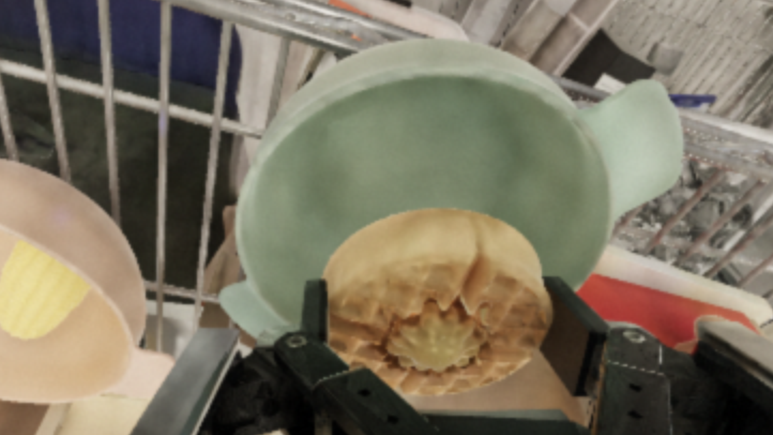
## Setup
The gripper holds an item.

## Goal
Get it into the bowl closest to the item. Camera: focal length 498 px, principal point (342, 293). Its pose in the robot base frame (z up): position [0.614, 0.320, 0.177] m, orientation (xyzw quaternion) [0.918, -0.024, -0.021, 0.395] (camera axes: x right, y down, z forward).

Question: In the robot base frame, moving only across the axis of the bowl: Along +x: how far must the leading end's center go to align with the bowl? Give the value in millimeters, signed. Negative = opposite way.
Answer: -3.8

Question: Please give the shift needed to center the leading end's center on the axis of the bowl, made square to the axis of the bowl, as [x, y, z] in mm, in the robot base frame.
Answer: [-3.8, 15.3, 0.0]
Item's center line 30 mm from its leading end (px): (437, 359)
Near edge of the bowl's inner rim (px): (394, 78)

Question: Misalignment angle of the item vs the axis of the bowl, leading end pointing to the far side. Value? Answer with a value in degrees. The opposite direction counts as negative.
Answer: -0.8

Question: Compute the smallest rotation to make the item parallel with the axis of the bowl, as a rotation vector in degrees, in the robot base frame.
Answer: [-1, 0, 0]
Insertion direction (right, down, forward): [0.02, -0.73, 0.69]

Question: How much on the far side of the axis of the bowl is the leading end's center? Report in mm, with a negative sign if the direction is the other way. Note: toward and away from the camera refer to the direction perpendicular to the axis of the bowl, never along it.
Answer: 15.7

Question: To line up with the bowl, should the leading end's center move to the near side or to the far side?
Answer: Near side
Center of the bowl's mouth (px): (418, 251)
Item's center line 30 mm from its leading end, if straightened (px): (437, 359)
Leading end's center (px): (427, 288)
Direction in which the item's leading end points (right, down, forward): [0.02, -0.74, 0.68]

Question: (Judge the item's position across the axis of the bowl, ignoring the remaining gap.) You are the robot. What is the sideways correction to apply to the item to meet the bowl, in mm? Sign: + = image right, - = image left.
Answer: -1.5 mm

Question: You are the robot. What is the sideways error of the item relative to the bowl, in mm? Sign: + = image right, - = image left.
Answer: +1.5 mm
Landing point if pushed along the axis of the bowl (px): (427, 284)

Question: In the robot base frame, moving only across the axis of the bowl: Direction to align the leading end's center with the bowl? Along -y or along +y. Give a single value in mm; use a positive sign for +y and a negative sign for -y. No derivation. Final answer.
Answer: 15.3
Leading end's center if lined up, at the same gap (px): (418, 255)
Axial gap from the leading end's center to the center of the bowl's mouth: 1.9 mm
